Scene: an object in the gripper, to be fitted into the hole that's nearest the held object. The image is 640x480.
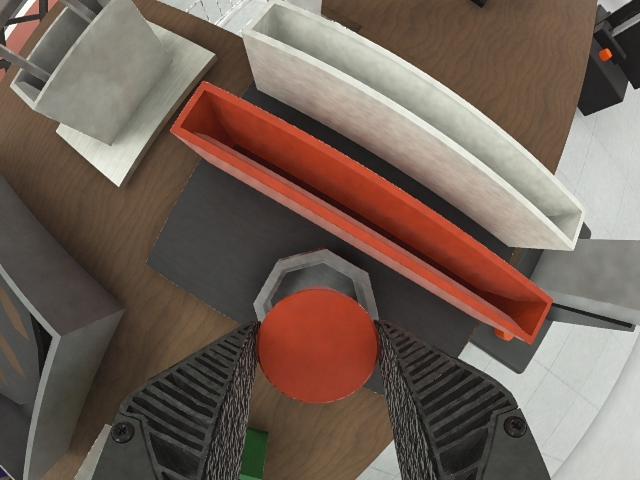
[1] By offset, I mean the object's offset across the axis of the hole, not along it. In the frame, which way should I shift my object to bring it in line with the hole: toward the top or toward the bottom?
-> top
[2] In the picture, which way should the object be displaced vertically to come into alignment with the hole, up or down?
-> Up
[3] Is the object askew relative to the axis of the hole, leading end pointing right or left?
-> right
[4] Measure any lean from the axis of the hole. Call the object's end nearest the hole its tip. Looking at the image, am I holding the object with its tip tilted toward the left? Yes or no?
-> No
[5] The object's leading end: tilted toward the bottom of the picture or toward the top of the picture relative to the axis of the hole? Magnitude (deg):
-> 0.0°
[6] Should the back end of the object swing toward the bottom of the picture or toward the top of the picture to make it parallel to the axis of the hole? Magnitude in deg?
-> 0.0°
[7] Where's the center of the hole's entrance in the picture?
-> [316, 312]
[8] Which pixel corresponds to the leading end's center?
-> [317, 322]
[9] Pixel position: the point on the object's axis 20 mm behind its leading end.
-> [317, 337]
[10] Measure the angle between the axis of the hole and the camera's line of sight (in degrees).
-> 14.6°
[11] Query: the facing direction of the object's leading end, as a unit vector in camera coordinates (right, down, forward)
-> [-0.01, -0.02, 1.00]
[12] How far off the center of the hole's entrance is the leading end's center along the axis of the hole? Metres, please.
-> Can't tell exactly when looking along the axis: about 0.007 to 0.023 m. A side view would settle it.
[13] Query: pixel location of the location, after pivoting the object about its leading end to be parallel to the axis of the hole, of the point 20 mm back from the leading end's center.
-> [320, 337]
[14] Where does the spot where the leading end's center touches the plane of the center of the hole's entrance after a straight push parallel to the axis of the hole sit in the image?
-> [316, 316]
